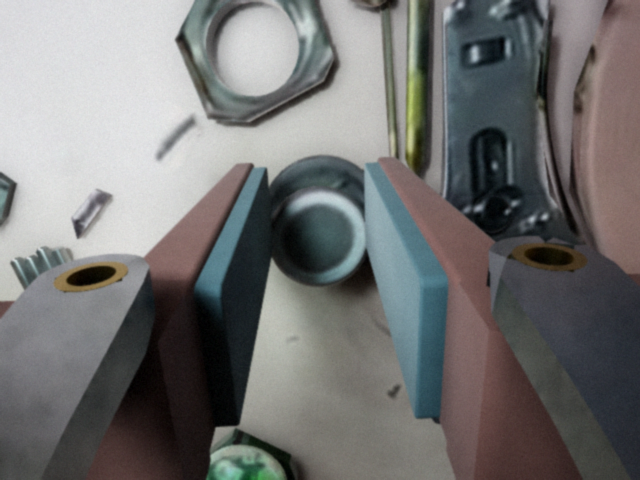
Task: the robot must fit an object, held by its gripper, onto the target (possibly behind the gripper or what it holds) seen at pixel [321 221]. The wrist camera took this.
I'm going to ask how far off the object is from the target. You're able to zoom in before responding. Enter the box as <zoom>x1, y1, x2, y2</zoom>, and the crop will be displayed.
<zoom>220, 130, 480, 390</zoom>
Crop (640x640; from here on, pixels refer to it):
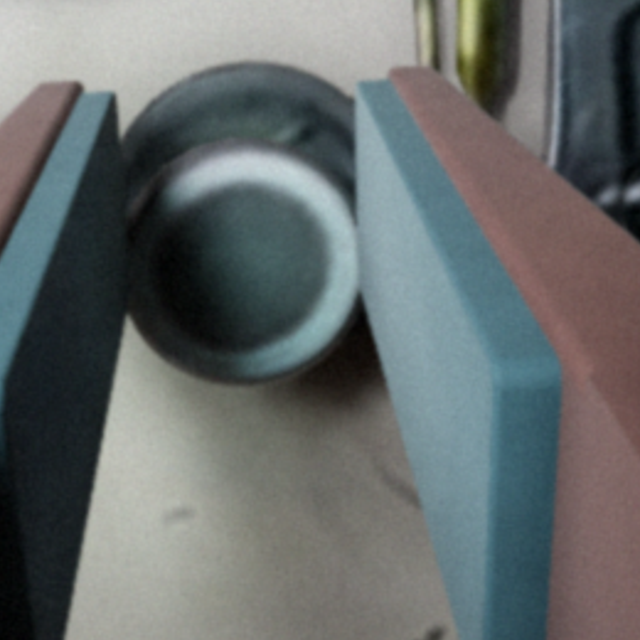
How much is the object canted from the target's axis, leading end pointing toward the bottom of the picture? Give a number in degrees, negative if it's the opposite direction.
5.7
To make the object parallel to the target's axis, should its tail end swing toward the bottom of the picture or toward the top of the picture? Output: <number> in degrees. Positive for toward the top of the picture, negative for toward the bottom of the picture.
-5.7
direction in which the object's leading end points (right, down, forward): [-0.01, -0.14, 0.99]
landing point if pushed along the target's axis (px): [249, 239]
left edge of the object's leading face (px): [119, 261]
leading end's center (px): [243, 261]
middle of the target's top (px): [250, 224]
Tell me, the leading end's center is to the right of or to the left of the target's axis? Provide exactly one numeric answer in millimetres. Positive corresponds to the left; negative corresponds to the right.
0.2
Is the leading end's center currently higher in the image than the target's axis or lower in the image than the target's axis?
lower
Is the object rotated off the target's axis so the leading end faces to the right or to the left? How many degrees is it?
left, 3.5°
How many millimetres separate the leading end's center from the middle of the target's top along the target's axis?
Hard to tell when looking along the axis: probably 5 to 19 mm. A side view would settle it.
